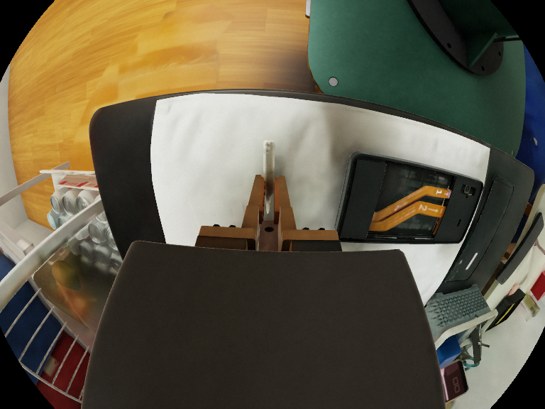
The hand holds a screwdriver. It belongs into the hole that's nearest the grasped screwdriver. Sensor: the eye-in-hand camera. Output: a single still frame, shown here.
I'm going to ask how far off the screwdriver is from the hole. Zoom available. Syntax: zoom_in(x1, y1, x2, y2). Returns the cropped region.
zoom_in(210, 160, 310, 260)
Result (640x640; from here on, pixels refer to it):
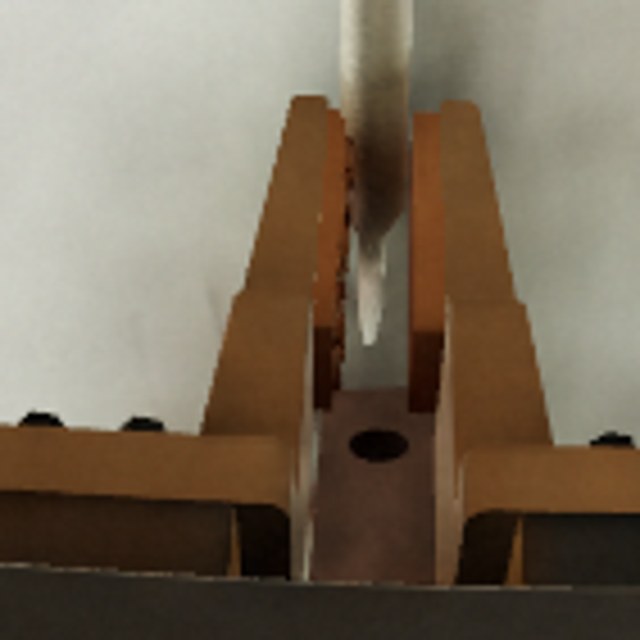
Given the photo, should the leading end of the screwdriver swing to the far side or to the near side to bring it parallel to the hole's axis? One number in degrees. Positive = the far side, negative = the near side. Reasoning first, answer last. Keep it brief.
If it were straight, the screwdriver would be seen about 38° from end-on
It's seen about 55° from end-on
Its rear end leans 55 - 38 = 17° to the far side, so its leading end points to the near side
=> 17
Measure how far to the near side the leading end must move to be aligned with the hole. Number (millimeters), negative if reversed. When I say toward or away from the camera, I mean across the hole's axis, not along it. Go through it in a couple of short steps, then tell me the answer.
Leading end at (369, 342), hole at (378, 445)
Gap along the axis ≈ 9.1 mm
Pushed straight in, it lands at (377, 385)
Its miss has a component of 58.6 px to the far side
Scale that way ≈ 6.48 px/mm
Offset = 58.6 / 6.48 = 9.0 mm
=> 9.0
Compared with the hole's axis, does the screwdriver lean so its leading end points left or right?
Left
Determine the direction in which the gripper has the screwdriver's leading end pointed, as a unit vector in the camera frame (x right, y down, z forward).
[-0.03, 0.84, 0.54]
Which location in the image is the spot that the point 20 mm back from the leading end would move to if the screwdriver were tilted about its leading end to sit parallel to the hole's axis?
(348, 233)
